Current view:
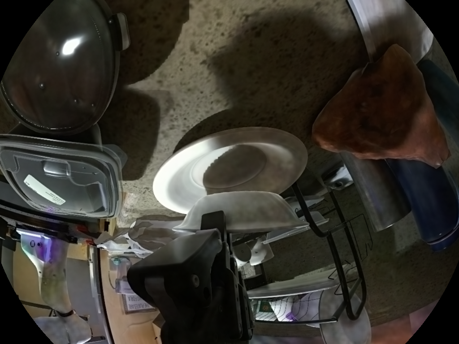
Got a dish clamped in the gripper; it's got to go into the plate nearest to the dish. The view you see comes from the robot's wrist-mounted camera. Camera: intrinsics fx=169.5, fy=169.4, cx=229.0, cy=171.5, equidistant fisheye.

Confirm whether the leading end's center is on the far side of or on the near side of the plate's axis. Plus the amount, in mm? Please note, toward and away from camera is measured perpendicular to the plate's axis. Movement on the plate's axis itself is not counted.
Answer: Hard to tell from this view: probably between 12 mm to the near side and 2 mm to the far side. A closer look or another angle would help.
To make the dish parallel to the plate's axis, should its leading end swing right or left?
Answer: Left
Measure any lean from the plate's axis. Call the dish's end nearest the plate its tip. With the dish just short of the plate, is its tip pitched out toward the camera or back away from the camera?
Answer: Out toward the camera
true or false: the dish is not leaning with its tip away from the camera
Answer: true
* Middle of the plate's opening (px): (234,189)
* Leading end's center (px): (239,198)
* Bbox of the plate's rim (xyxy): [163, 142, 299, 214]
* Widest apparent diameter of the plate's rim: 139 px
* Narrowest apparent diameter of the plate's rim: 65 px
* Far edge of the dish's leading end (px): (242,203)
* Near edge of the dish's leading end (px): (235,190)
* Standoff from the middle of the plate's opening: 16 mm
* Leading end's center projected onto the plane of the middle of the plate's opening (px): (237,188)
